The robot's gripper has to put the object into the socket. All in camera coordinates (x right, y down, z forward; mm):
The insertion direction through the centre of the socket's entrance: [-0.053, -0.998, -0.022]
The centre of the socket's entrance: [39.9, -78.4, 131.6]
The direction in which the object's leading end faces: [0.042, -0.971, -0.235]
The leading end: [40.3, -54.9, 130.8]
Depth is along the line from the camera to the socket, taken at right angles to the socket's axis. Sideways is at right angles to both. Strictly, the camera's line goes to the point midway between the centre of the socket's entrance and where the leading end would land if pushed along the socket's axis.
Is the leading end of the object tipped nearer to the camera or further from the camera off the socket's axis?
nearer
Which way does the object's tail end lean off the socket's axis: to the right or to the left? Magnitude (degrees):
9° left
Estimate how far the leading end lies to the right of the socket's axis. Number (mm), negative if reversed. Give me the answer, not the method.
-0.4
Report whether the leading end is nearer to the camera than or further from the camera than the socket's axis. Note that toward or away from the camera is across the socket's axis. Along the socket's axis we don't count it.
nearer
